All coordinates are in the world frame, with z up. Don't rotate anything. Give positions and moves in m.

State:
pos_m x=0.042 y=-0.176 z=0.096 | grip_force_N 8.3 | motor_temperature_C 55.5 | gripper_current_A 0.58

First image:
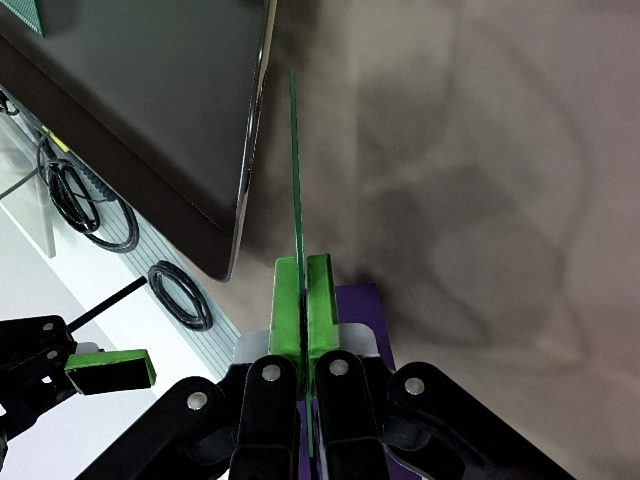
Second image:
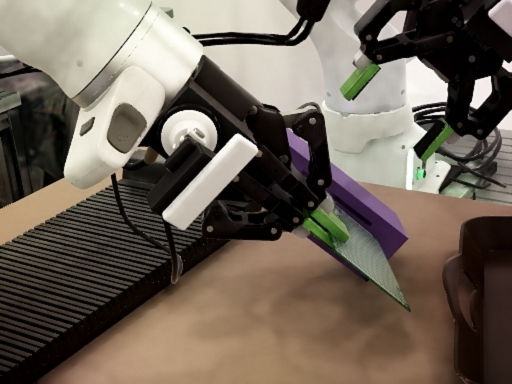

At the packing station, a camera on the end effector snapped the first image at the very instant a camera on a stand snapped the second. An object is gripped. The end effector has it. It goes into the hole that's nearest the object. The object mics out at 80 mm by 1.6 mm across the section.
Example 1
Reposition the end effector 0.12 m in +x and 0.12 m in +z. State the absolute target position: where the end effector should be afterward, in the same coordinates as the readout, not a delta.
x=0.162 y=-0.176 z=0.216
